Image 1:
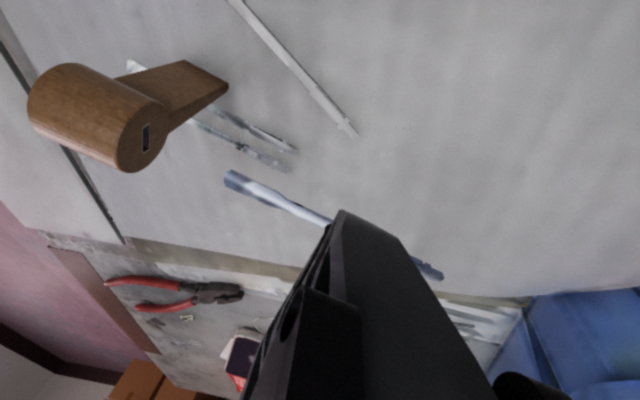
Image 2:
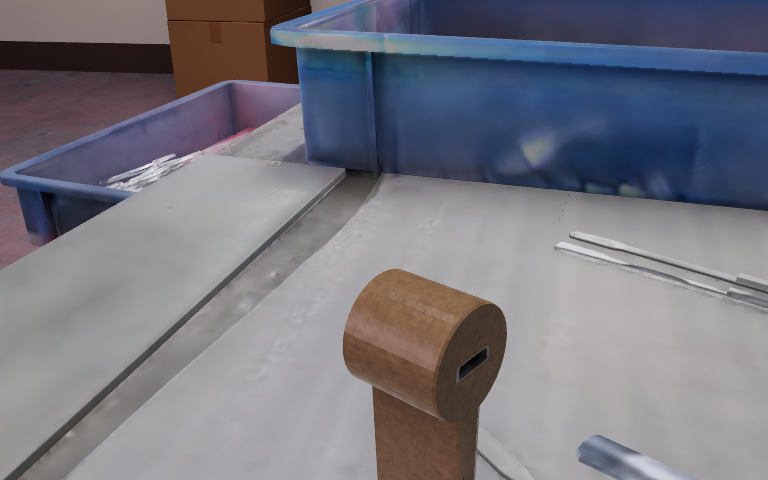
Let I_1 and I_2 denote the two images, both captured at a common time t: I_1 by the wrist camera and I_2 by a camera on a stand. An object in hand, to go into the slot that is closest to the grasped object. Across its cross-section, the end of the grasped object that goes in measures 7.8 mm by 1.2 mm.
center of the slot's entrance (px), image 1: (146, 139)
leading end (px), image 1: (224, 176)
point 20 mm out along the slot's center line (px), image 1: (206, 167)
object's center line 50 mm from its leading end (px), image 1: (347, 233)
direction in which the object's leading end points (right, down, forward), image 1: [-0.89, -0.42, -0.16]
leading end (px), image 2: (582, 443)
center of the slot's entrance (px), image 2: (473, 363)
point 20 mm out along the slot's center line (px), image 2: (566, 403)
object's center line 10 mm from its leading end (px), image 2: (637, 469)
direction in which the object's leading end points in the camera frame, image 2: [-0.76, -0.26, 0.59]
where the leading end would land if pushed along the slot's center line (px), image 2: (461, 388)
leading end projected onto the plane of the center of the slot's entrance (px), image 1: (153, 143)

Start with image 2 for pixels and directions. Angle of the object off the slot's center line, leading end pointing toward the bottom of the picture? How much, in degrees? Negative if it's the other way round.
0

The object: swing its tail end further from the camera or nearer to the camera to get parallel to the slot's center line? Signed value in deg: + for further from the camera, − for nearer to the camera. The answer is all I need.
0

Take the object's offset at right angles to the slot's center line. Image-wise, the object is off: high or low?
Low

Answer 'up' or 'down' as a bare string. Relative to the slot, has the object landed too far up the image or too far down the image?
down

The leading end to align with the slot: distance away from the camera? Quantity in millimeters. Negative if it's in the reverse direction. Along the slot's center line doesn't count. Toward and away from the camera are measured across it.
0.5

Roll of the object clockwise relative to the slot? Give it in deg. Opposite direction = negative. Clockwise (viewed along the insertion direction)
3
